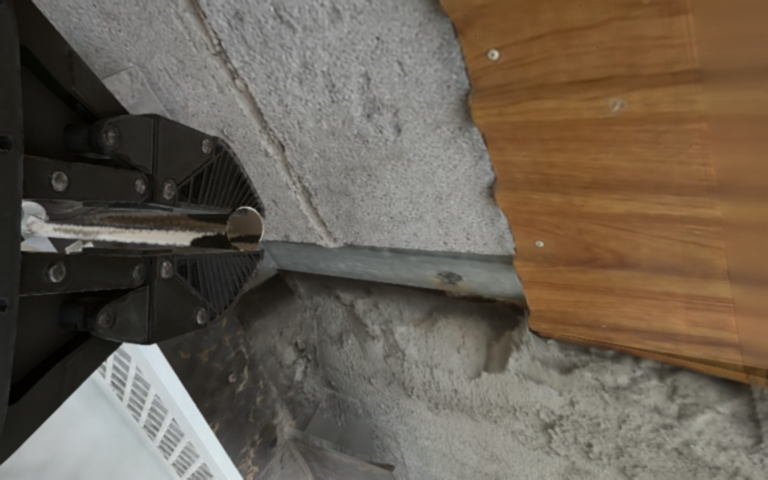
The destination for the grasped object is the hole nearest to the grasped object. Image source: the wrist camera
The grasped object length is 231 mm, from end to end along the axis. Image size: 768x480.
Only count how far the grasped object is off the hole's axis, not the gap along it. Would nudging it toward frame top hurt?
No

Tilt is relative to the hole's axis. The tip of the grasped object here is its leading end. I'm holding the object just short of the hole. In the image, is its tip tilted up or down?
Down

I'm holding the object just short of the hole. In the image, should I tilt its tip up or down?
Up

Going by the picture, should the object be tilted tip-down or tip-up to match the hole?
tip-up

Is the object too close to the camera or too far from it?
Too far

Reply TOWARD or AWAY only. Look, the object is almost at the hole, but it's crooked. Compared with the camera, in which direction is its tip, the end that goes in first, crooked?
AWAY

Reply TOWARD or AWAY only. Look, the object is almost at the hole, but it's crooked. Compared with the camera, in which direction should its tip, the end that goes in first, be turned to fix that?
TOWARD
